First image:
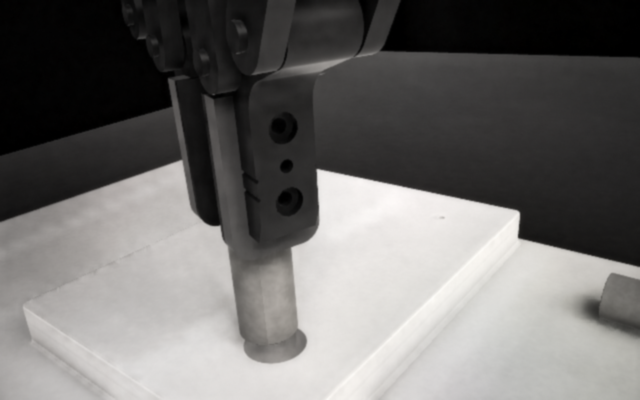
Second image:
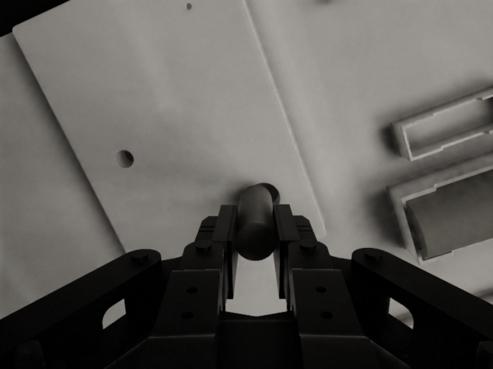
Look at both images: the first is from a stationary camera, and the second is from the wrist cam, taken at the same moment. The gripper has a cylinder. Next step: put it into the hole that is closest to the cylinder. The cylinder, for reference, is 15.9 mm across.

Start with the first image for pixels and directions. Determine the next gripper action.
Move the cylinder 1 mm right and 4 mm closer to the camera. Then push it straight in.
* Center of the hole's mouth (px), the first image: (275, 342)
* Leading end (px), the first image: (269, 327)
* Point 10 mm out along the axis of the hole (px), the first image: (272, 310)
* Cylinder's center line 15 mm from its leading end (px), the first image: (263, 280)
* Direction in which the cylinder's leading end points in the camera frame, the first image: [0.06, 0.92, 0.39]
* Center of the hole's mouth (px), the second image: (263, 198)
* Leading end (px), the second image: (255, 199)
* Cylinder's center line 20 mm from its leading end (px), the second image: (255, 214)
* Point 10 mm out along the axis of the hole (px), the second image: (263, 205)
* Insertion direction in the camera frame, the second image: [0.04, -0.28, 0.96]
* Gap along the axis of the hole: 2 mm
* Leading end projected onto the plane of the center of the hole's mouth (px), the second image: (256, 198)
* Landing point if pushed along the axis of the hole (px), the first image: (269, 335)
